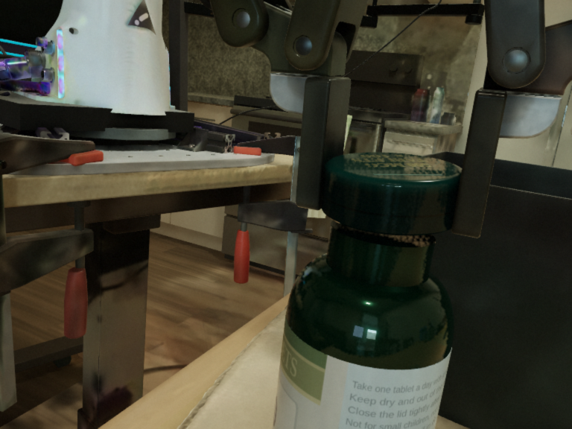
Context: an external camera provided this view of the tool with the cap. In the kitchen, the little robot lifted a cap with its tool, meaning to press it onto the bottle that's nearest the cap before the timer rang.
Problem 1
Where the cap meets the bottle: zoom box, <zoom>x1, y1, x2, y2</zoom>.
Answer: <zoom>280, 100, 490, 310</zoom>
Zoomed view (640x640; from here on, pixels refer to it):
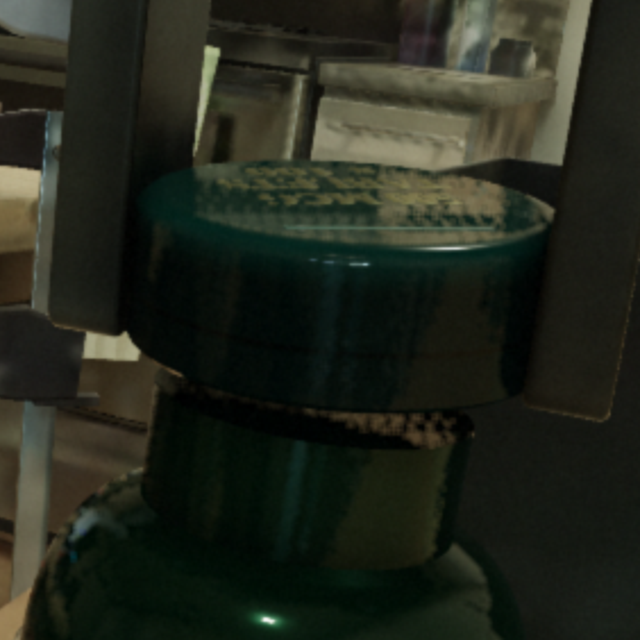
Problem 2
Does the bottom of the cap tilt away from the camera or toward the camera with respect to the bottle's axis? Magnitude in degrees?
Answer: 5° away
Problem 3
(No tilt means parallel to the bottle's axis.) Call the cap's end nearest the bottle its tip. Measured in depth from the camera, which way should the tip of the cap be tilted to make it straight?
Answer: Toward the camera
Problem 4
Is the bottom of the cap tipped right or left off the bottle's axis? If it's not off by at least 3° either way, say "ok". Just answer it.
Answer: Right
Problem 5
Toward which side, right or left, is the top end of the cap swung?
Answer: left
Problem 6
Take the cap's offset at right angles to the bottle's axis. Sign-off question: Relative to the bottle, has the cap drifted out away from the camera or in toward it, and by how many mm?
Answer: Out away from the camera, 1.3 mm
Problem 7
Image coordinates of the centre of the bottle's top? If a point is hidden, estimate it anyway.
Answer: [312, 398]
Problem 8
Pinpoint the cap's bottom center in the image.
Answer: [333, 342]
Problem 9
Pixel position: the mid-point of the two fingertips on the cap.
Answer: [329, 351]
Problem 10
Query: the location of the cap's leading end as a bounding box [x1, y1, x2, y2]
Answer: [126, 285, 550, 416]
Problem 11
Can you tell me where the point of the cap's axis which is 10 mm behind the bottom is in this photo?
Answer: [342, 241]
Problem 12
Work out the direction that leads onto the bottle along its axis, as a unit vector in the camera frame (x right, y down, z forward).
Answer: [-0.11, 0.96, 0.24]
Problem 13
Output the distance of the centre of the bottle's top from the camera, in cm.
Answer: 14.5 cm
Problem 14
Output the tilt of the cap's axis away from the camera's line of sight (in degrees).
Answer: 73
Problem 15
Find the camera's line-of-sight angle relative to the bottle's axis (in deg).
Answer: 76
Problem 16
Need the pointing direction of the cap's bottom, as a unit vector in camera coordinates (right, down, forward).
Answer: [-0.02, 0.95, 0.32]
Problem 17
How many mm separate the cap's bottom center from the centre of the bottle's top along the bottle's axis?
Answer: 5.5 mm
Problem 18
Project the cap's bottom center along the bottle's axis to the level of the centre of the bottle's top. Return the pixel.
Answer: [323, 396]
